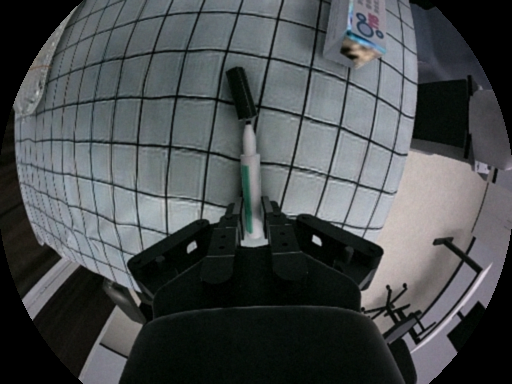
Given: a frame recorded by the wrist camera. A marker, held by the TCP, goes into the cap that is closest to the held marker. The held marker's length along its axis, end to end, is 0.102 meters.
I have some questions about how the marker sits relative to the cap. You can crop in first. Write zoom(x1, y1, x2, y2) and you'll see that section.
zoom(190, 70, 290, 170)
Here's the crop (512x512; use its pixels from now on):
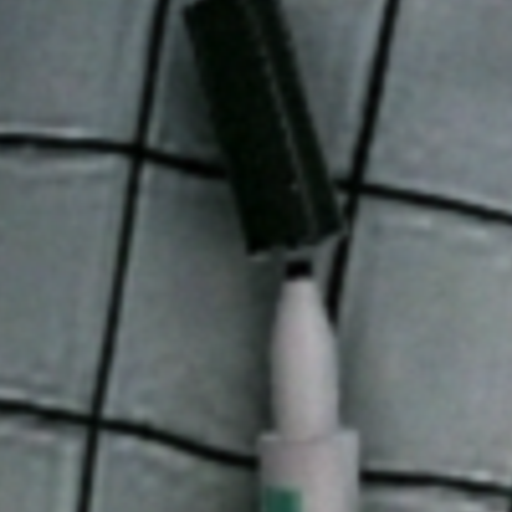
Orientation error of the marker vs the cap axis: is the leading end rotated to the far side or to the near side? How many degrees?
near side, 1°
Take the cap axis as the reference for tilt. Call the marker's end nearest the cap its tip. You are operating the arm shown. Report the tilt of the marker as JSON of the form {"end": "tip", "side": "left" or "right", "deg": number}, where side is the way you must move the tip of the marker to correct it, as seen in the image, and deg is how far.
{"end": "tip", "side": "left", "deg": 12}
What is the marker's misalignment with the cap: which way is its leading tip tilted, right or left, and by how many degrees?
Right, 12 degrees
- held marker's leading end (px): (297, 259)
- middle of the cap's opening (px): (297, 246)
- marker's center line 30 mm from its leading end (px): (308, 451)
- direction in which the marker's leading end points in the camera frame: [-0.05, -0.94, -0.34]
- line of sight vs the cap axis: 85°
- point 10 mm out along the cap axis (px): (314, 308)
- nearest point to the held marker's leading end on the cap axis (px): (301, 258)
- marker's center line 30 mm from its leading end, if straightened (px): (346, 445)
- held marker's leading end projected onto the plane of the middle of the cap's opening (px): (294, 247)
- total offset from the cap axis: 0.6 mm
